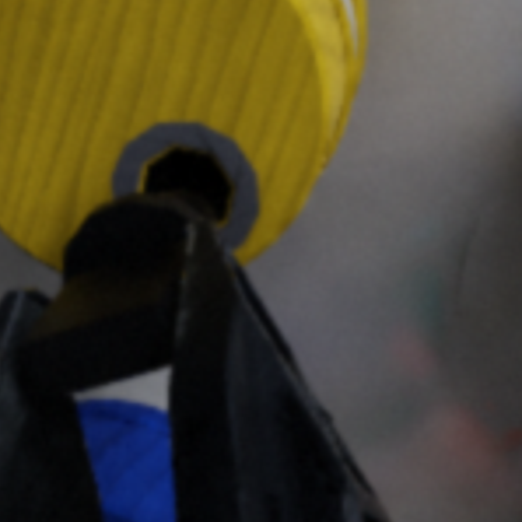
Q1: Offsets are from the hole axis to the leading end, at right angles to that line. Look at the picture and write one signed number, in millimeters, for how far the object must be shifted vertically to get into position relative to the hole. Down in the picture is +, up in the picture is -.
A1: -4 mm
